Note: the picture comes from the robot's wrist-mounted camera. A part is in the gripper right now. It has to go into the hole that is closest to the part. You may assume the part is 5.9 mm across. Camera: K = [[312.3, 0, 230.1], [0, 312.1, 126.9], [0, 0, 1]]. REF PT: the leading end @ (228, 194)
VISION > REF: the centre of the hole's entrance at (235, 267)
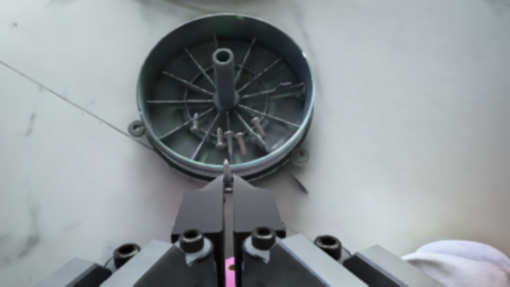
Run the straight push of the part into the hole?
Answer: Not yet. Swing the part's rear end 11 degrees towards the camera, pivoting on its leading end. Shift the part 6.2 mm away from the camera. Then slide it straight in.
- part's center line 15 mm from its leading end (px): (225, 160)
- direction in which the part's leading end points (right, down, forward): [0.09, 0.98, -0.19]
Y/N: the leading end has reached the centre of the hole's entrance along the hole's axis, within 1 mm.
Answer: no
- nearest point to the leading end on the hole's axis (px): (229, 191)
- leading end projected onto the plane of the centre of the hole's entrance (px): (235, 273)
